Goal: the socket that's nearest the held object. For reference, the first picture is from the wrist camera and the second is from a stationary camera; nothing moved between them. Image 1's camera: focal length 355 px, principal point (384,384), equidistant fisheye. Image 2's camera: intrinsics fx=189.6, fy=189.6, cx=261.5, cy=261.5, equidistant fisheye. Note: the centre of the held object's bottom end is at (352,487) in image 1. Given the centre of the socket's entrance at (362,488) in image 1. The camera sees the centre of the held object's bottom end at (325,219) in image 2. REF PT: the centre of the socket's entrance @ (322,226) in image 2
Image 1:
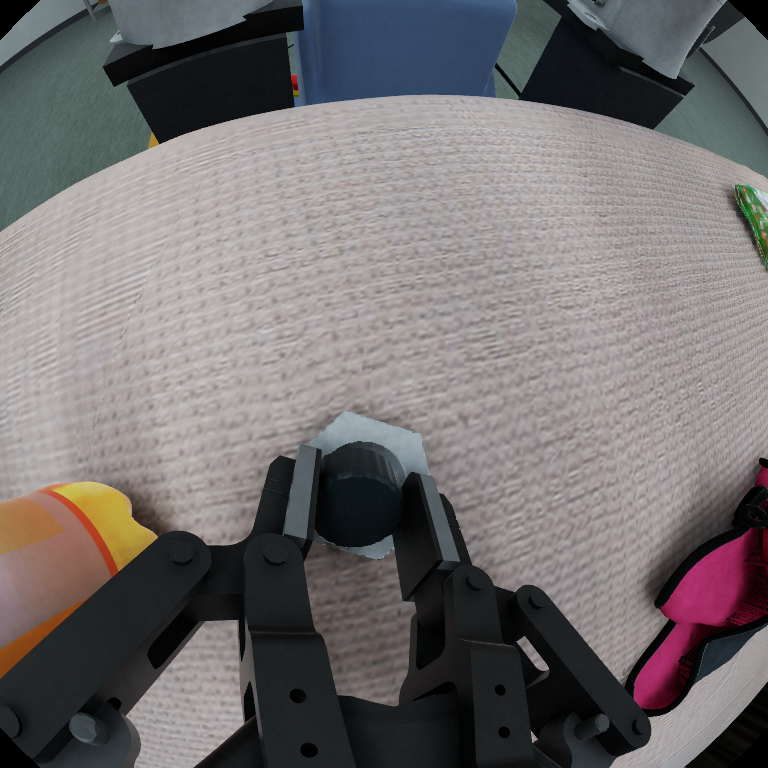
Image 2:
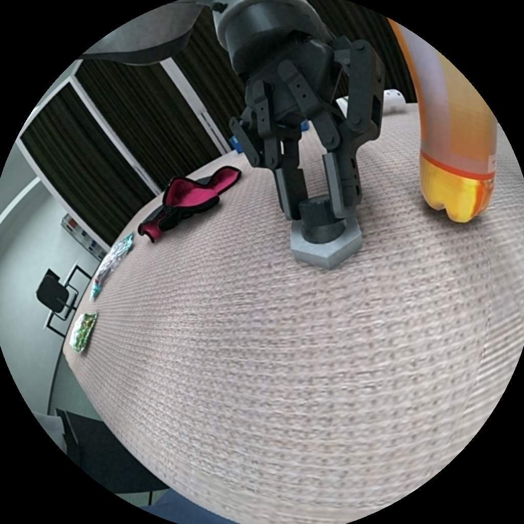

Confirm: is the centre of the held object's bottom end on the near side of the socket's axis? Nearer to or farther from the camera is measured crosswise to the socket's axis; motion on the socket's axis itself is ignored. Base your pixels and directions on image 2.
Yes
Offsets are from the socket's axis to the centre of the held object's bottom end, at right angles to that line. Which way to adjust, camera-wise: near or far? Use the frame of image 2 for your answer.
Far.
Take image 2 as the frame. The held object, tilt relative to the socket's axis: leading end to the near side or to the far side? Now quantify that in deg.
Near side, 25°
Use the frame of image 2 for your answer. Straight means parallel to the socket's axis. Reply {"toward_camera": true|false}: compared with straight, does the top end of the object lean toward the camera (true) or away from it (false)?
{"toward_camera": false}
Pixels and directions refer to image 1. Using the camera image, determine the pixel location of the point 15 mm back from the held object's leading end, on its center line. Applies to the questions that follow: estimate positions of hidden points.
(356,514)
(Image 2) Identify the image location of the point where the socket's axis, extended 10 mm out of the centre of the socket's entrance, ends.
(319,216)
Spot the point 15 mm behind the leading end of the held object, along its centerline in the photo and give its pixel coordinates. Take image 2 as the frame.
(320,198)
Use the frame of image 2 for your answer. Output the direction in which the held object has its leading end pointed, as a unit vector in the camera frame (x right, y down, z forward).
[0.30, 0.88, 0.37]
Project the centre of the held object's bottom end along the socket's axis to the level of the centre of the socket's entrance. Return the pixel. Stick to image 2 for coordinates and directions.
(327,227)
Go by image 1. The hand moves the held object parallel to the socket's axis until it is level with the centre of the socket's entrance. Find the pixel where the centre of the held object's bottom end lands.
(352,484)
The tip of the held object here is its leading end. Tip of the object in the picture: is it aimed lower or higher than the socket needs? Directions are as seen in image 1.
higher
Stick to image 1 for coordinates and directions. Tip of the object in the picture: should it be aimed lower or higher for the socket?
lower
